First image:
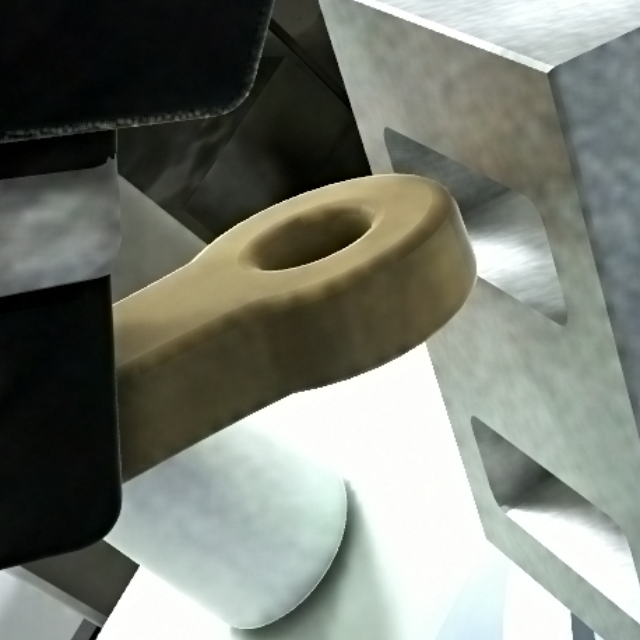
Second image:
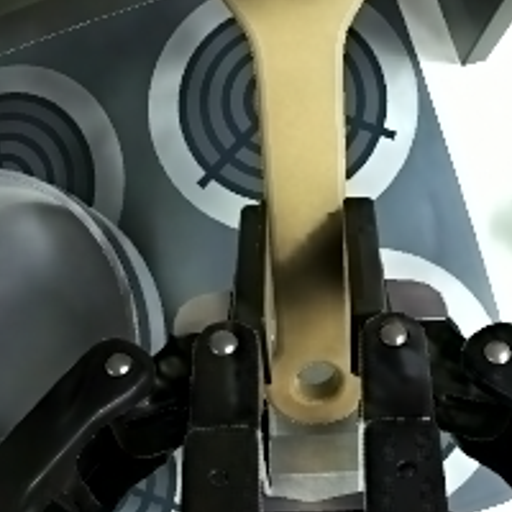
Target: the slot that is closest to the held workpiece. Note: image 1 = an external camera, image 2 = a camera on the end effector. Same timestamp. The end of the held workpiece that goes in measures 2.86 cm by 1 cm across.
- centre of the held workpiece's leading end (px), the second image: [318, 416]
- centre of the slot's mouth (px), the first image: [469, 221]

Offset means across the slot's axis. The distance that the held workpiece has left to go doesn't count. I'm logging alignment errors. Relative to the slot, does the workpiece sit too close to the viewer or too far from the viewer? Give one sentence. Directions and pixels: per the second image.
It sits too close to the viewer.

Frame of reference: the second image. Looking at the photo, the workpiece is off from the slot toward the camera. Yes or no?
Yes
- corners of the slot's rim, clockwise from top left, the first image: [378, 122], [538, 202], [572, 332], [413, 236]
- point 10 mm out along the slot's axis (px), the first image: [387, 262]
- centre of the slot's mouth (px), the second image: [324, 417]
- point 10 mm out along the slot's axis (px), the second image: [323, 389]
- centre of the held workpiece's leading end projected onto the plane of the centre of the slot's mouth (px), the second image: [318, 423]
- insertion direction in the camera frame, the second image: [0.03, 0.92, 0.40]

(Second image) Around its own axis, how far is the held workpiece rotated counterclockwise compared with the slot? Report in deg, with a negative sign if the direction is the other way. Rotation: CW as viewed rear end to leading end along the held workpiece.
+5

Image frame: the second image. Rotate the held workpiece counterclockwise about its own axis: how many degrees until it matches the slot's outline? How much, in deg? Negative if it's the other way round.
-5
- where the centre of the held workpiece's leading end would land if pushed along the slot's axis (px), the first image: [471, 203]

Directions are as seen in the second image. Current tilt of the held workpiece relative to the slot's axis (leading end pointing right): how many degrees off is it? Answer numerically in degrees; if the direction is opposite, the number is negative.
+1
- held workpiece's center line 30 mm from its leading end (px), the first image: [185, 354]
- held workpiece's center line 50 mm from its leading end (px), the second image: [307, 250]
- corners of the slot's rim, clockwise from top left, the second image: [266, 403], [381, 398], [386, 431], [264, 436]

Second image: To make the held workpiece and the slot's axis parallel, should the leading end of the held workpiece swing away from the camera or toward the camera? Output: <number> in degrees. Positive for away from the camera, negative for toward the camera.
+1
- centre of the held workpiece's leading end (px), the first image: [449, 214]
